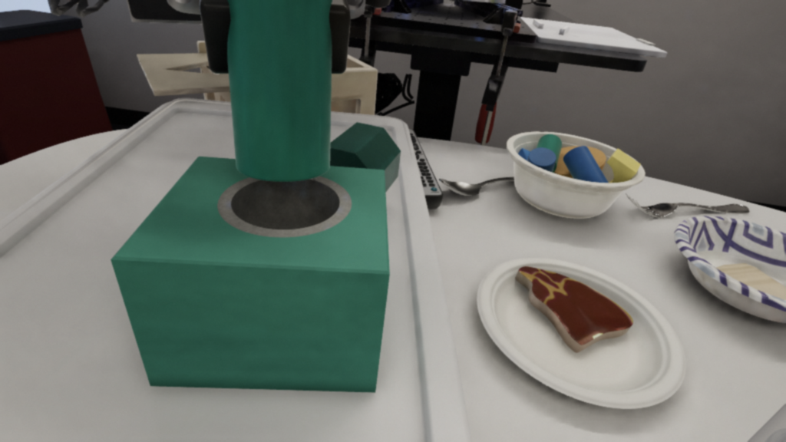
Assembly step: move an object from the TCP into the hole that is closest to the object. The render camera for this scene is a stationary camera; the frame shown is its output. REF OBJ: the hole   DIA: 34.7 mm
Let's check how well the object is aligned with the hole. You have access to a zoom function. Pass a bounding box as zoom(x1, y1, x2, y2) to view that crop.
zoom(100, 0, 480, 380)
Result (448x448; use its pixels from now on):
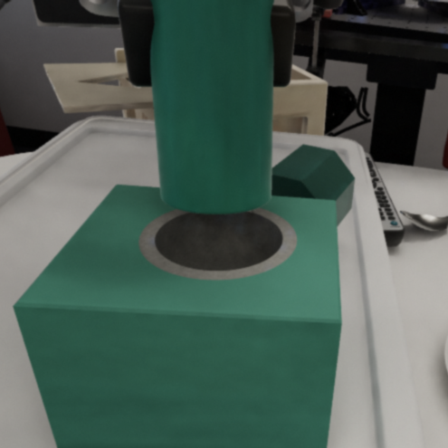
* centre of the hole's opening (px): [220, 236]
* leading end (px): [217, 196]
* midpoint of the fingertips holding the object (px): [211, 57]
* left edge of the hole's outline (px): [154, 238]
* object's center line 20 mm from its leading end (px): [215, 122]
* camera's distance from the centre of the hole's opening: 14.6 cm
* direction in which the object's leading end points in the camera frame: [-0.08, 0.90, 0.42]

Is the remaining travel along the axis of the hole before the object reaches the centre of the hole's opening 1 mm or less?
no
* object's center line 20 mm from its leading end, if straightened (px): [214, 124]
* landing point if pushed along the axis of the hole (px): [218, 231]

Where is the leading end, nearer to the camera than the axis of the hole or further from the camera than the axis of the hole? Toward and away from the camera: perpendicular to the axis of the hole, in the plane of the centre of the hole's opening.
further

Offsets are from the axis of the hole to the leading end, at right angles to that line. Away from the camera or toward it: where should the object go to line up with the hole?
Toward it

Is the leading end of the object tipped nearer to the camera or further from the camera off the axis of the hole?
nearer

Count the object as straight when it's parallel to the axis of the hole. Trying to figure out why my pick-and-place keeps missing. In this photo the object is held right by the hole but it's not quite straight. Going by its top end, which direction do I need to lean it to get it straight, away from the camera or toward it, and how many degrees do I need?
Toward the camera, 7.0°

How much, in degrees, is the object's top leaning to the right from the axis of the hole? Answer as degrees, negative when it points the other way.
+0.3
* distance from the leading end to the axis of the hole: 3 mm
